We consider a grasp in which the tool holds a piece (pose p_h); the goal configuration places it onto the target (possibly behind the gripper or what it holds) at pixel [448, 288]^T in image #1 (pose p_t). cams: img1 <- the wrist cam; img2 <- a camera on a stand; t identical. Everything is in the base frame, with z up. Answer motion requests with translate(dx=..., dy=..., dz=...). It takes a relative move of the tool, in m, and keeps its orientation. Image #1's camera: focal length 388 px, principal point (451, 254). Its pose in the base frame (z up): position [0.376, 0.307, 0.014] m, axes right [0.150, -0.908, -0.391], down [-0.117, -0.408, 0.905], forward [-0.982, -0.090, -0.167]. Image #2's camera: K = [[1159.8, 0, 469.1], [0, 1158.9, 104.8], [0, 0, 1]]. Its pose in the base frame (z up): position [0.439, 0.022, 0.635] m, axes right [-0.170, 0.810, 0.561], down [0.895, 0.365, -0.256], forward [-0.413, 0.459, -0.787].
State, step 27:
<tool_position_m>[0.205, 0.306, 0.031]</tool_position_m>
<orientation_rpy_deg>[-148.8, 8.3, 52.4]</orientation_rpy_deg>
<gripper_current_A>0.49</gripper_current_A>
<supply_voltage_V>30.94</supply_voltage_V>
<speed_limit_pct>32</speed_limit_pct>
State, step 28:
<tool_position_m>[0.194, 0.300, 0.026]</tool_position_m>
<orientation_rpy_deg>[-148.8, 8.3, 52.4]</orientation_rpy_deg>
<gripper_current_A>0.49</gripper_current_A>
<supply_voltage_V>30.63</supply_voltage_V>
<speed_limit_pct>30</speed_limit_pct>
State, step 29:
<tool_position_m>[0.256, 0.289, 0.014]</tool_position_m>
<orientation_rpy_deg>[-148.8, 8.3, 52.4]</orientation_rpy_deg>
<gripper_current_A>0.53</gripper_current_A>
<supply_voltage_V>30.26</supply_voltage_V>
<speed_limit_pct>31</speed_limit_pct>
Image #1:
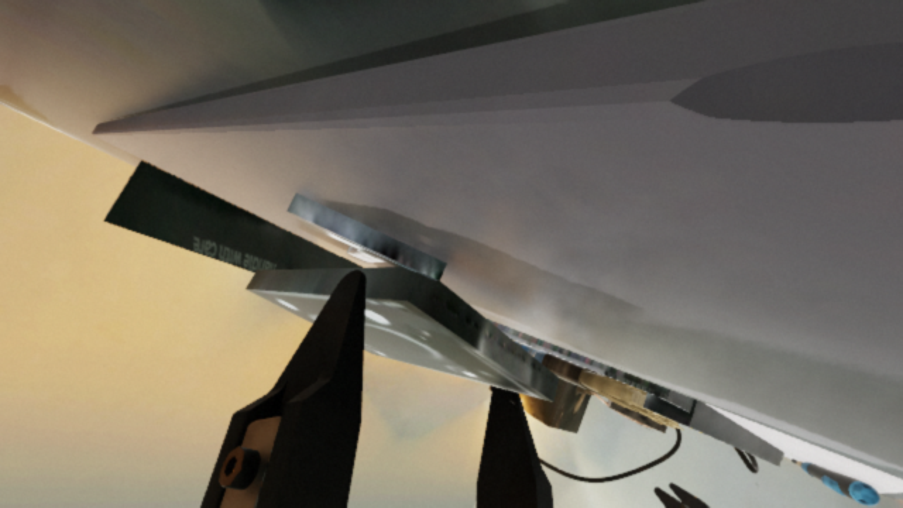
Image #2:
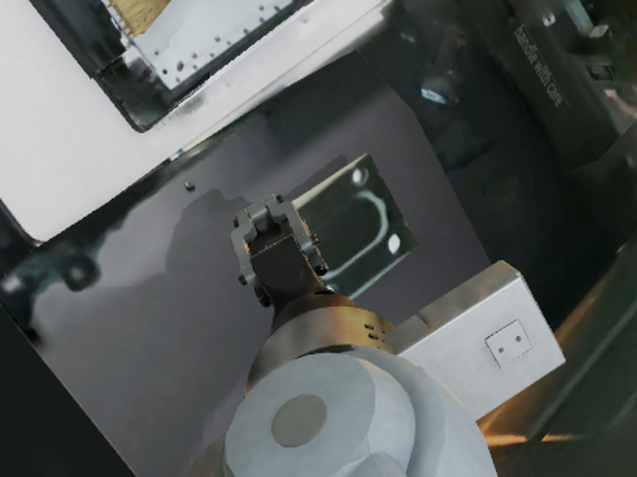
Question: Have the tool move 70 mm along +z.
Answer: translate(dx=0.000, dy=0.000, dz=0.070)
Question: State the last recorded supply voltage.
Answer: 30.26 V
